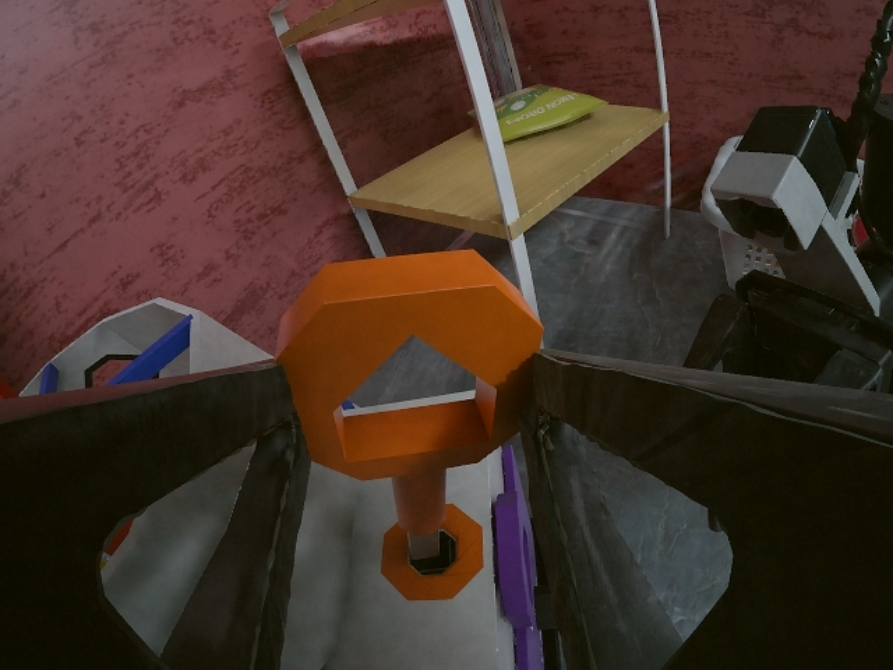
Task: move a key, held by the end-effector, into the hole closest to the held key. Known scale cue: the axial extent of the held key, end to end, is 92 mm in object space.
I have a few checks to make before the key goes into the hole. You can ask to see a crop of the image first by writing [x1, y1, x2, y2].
[320, 470, 460, 610]
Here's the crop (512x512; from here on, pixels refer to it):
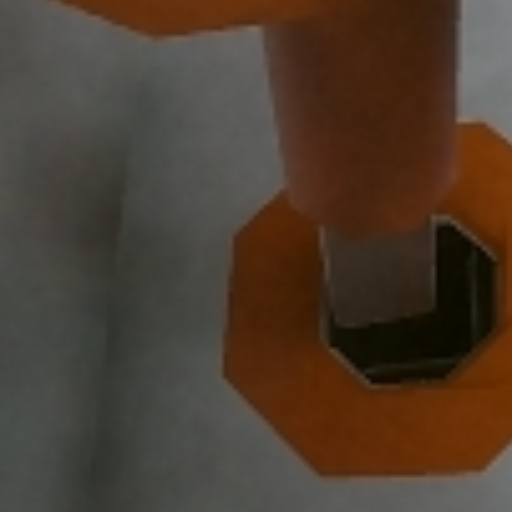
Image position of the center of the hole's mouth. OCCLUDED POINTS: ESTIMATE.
[405, 295]
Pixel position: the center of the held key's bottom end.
[378, 291]
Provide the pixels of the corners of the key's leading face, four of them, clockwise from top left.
[330, 262], [410, 249], [426, 320], [344, 334]
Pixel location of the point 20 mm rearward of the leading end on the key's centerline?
[368, 178]
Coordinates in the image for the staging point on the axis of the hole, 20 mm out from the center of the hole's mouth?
[328, 206]
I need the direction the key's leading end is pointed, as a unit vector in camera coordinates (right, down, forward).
[-0.01, 0.80, 0.60]
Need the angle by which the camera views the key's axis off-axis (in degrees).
24.7
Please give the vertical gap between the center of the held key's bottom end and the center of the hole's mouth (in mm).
2.4
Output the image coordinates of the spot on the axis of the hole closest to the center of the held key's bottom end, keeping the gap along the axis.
[396, 286]
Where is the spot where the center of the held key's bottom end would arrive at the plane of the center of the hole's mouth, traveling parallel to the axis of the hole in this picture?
[386, 300]
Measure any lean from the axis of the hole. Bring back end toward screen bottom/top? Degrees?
Toward screen bottom, 4.5°
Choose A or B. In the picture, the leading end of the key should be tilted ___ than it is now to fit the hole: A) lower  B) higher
B
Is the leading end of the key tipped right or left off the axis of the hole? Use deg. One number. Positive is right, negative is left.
-15.1
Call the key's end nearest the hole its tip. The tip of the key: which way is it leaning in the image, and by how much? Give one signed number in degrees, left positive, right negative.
15.1°
